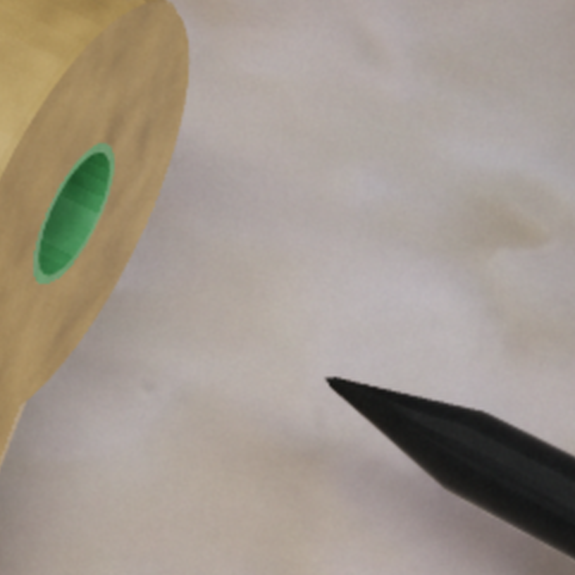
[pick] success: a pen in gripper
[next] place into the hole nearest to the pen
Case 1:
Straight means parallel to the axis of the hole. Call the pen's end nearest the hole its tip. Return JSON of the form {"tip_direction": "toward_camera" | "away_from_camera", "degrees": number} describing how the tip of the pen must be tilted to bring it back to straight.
{"tip_direction": "toward_camera", "degrees": 9}
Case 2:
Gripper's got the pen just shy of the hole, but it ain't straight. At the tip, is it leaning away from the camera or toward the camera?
Away
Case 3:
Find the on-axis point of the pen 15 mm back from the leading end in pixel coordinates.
[457, 447]
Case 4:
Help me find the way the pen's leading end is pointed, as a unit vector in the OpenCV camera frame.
[-0.79, -0.36, 0.48]
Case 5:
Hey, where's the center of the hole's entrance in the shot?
[74, 214]
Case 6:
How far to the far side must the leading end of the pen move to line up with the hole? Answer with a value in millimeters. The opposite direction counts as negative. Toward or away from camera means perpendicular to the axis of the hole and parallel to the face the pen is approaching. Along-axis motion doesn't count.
-7.3
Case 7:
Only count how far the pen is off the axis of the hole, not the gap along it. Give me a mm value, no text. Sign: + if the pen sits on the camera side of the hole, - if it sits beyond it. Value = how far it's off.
-7.3
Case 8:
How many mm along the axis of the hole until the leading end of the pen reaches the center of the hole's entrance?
28.1 mm
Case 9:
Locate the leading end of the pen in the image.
[325, 378]
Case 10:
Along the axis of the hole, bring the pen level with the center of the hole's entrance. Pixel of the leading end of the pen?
[79, 257]
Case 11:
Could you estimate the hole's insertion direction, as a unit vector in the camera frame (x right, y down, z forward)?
[-0.86, -0.38, 0.34]
